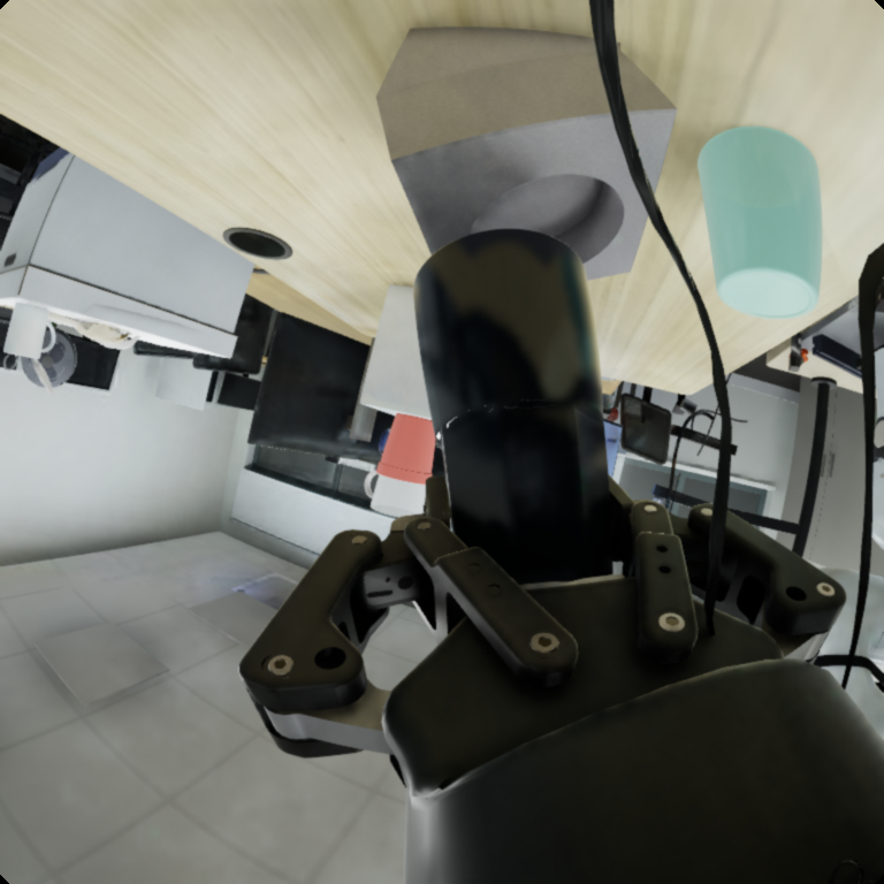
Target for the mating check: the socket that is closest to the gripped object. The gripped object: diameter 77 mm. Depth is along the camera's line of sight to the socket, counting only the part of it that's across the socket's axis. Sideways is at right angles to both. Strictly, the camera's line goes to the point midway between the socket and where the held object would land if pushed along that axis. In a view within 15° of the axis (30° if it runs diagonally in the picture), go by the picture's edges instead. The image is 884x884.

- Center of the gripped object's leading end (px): (500, 290)
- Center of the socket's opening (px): (547, 234)
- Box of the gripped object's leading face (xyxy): [413, 227, 585, 336]
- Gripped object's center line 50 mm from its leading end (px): (514, 391)
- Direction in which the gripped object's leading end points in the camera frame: [-0.05, -0.95, 0.32]
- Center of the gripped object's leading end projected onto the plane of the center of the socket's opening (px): (486, 248)
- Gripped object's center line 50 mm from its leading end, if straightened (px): (531, 393)
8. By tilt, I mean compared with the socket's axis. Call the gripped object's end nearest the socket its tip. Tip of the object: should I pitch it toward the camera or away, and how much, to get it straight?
Toward, 8°
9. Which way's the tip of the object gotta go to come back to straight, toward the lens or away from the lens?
Toward
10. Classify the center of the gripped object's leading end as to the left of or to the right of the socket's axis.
Left
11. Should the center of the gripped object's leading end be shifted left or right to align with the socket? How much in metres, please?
Right, 0.0297 m
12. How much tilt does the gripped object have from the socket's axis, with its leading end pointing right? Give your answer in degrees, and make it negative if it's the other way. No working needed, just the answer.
6
